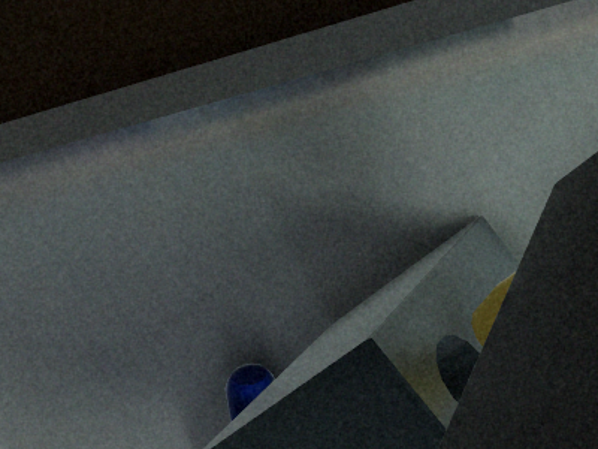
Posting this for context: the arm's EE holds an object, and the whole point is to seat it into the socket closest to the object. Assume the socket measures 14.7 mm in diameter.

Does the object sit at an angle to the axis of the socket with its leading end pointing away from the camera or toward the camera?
away
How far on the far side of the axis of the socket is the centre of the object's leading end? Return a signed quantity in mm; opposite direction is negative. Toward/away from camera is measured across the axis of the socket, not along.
3.8
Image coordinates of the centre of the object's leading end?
(484, 337)
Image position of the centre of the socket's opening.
(467, 375)
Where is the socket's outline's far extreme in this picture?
(486, 362)
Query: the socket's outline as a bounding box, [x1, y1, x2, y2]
[436, 335, 497, 416]
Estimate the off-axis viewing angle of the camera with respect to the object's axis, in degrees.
54
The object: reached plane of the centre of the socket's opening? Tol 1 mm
no
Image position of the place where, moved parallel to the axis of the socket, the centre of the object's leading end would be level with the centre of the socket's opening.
(465, 349)
